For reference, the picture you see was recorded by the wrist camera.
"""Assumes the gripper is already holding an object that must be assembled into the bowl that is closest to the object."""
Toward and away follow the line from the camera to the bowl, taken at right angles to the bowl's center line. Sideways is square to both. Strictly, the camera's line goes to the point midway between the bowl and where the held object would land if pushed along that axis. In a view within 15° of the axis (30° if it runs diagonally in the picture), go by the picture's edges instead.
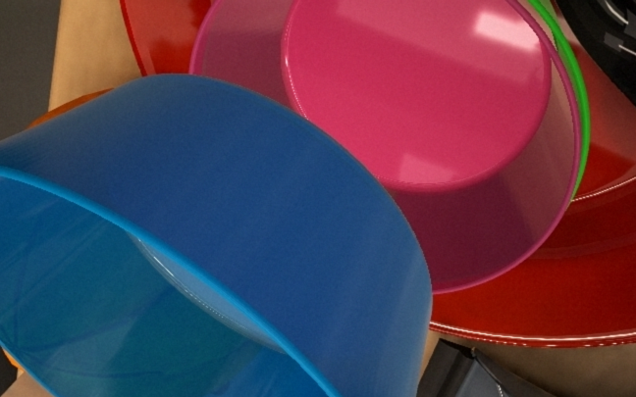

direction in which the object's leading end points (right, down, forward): [0.51, -0.67, 0.54]
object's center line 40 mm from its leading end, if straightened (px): (172, 343)
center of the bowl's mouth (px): (361, 143)
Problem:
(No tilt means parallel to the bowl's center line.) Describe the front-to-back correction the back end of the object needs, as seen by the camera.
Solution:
Leaning toward the camera
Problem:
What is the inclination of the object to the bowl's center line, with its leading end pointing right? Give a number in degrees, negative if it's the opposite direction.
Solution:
1.4
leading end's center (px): (253, 232)
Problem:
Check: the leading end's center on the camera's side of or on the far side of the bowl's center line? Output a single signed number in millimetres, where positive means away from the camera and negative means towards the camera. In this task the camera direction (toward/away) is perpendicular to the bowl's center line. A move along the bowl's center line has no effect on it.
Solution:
5.3
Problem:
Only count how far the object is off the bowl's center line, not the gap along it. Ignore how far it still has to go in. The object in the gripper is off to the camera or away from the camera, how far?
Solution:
Away from the camera, 5.3 mm.
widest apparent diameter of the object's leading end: 382 px
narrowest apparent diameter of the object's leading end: 209 px
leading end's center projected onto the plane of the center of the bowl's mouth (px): (325, 135)
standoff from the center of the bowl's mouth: 50.6 mm
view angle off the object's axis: 57.6°
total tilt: 10.9°
